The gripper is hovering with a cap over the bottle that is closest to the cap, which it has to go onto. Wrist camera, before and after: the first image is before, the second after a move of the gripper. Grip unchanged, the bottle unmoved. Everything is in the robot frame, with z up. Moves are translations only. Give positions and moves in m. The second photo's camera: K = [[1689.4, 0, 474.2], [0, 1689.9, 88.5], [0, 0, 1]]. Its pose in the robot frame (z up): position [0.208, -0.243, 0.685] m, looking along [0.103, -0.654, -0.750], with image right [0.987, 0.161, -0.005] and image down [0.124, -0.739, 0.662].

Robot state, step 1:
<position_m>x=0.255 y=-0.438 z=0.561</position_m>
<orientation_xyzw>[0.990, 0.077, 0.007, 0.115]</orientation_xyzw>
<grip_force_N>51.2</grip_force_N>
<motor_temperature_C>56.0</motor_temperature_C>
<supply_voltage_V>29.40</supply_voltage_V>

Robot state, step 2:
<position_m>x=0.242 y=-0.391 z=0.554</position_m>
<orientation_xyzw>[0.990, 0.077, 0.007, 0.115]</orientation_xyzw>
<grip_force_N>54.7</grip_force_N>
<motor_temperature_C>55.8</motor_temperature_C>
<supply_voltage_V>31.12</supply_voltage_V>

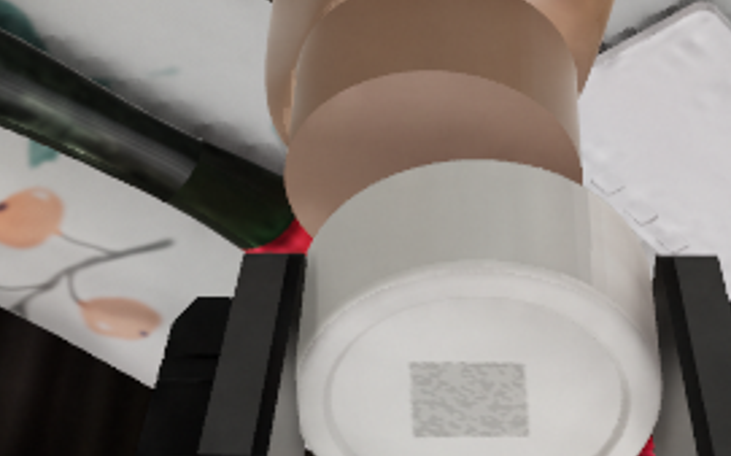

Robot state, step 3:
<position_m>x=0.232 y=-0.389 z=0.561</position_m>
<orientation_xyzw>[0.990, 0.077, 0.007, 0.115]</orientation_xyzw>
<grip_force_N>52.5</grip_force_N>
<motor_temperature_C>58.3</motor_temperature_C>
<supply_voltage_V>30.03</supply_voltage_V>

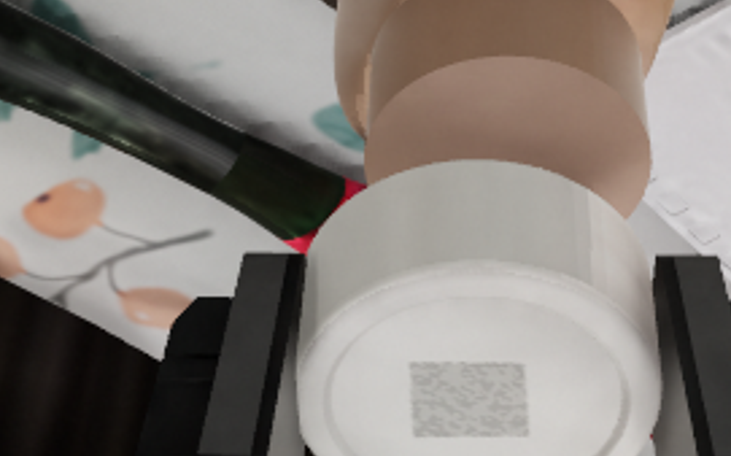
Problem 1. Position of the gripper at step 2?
x=0.242 y=-0.391 z=0.554
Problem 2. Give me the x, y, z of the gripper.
x=0.232 y=-0.389 z=0.561
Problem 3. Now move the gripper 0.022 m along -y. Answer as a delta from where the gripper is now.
x=0.000 y=-0.022 z=0.000
